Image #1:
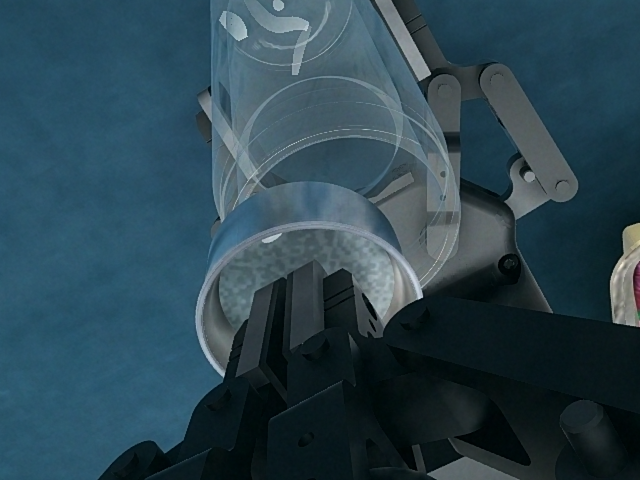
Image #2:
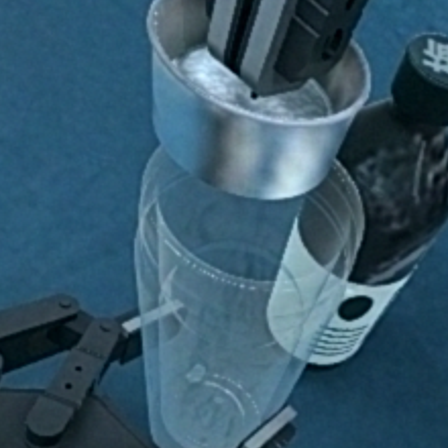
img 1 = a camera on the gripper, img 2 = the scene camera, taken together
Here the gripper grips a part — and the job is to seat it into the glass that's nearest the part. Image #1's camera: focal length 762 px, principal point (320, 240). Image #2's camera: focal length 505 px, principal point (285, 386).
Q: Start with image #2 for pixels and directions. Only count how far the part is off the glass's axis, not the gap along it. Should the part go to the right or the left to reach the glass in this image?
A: The right
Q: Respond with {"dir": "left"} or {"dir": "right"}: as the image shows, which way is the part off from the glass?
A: {"dir": "left"}
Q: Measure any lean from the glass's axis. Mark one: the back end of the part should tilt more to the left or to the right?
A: left
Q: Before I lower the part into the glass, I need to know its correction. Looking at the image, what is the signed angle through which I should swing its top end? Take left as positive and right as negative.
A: 3°
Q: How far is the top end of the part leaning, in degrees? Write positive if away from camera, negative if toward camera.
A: +3°
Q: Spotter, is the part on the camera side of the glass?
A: No
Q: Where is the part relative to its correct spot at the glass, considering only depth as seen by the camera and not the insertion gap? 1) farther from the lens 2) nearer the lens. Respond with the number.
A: 1
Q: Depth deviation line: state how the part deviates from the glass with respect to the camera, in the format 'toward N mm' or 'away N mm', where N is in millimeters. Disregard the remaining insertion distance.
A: away 10.0 mm
